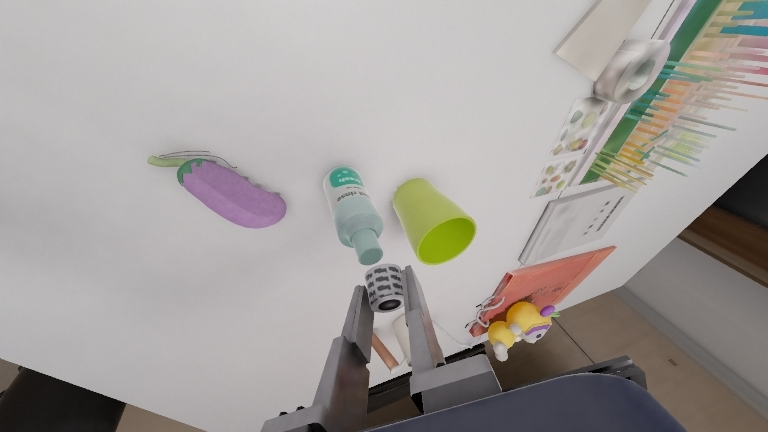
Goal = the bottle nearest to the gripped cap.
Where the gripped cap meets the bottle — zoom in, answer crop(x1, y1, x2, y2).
crop(330, 220, 430, 320)
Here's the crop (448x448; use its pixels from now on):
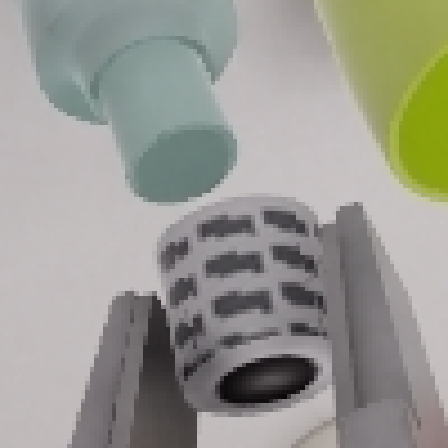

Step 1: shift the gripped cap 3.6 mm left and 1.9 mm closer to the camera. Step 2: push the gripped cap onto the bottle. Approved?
No. Tilt the gripped cap's tail end 8 degrees right and 3 degrees closer to the camera, pivoting on its leading end. Then make that move, and push it straight on.
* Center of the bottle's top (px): (183, 164)
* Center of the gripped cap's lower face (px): (237, 243)
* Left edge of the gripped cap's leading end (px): (156, 266)
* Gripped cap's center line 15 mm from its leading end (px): (256, 329)
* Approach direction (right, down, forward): [-0.32, -0.61, 0.73]
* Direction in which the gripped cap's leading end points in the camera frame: [-0.19, -0.70, 0.69]
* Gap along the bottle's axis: 17.7 mm
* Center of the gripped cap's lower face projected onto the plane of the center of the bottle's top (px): (205, 163)
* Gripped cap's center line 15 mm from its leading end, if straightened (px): (269, 321)
